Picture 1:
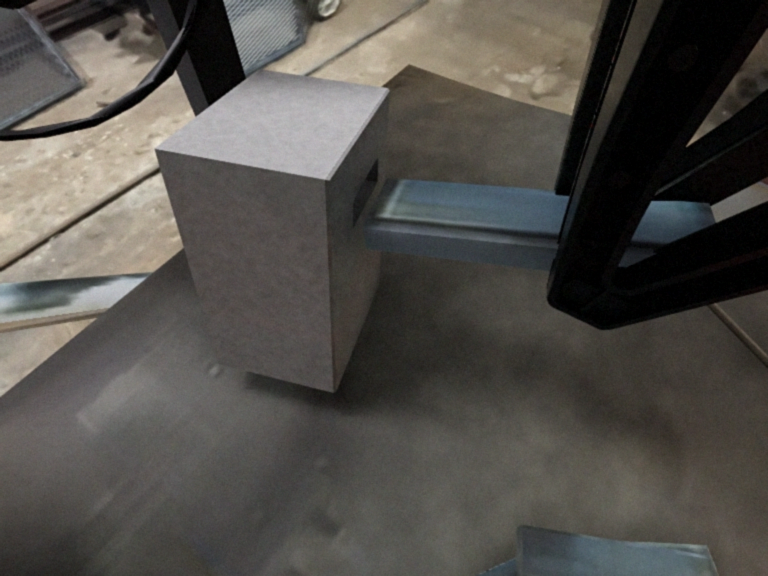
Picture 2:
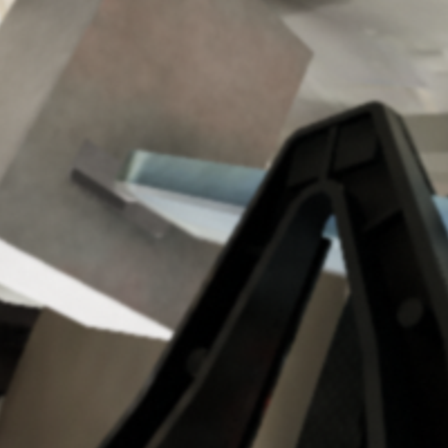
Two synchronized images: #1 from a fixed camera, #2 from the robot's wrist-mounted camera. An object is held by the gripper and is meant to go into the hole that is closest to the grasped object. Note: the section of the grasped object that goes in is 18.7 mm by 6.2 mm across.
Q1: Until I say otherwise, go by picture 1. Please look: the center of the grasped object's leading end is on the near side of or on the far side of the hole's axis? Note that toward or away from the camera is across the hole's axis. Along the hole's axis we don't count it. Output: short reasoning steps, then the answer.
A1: Picture 1: leading end at x=377, y=210, hole at x=366, y=190
Picture 2: leading end at x=166, y=196, hole at x=125, y=191
Let g be the gap along the axis, d the offset away from picture 1's camera, and s the offset downward in picture 1
s ≈ 3.8 mm
In picture 1 it looks 3.1 mm out along the axis: 0.97 g + 0.22 d = 3.1
In picture 2 it looks 0.9 mm across the axis (down is positive): -0.9 d - 0.44 s = 0.9
Solving: g = 3.8 mm, d = -2.9 mm
So: Near side

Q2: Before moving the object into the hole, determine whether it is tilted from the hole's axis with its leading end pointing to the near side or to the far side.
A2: Far side

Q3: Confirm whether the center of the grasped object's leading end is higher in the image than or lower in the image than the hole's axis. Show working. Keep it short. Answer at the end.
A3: Leading end at x=377, y=210, hole at x=366, y=190
Gap along the axis ≈ 3.8 mm
Pushed straight in, it lands at x=360, y=207
Its miss has a component of 18.1 px toward the bottom of the picture
Scale that way ≈ 4.7 px/mm
Offset = 18.1 / 4.7 = 3.9 mm
So: Lower

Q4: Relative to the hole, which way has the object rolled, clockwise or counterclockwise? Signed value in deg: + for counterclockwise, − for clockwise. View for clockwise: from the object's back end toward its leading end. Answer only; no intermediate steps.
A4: 2

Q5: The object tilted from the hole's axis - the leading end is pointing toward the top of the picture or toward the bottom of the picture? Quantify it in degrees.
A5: 5° down

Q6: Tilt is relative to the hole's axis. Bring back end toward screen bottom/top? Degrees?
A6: Toward screen bottom, 5°

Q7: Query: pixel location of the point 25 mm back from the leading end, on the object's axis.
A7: x=497, y=222

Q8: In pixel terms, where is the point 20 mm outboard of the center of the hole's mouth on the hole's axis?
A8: x=457, y=206

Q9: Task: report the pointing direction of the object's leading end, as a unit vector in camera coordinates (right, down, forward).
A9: [-0.96, -0.13, 0.26]

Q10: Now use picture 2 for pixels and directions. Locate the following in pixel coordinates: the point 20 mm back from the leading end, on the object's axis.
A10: x=249, y=214

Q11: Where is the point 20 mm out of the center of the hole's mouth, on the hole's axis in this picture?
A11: x=209, y=190

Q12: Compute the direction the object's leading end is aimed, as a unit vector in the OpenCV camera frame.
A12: [-0.75, -0.12, 0.65]

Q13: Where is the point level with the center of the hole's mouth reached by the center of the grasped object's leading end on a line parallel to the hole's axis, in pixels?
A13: x=151, y=196

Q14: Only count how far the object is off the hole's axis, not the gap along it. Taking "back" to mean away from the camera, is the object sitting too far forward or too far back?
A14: too far back

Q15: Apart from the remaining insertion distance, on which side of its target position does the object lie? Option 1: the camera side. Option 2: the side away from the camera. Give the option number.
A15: 2

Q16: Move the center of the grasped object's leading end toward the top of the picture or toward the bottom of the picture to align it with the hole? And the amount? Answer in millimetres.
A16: 0.9 mm up
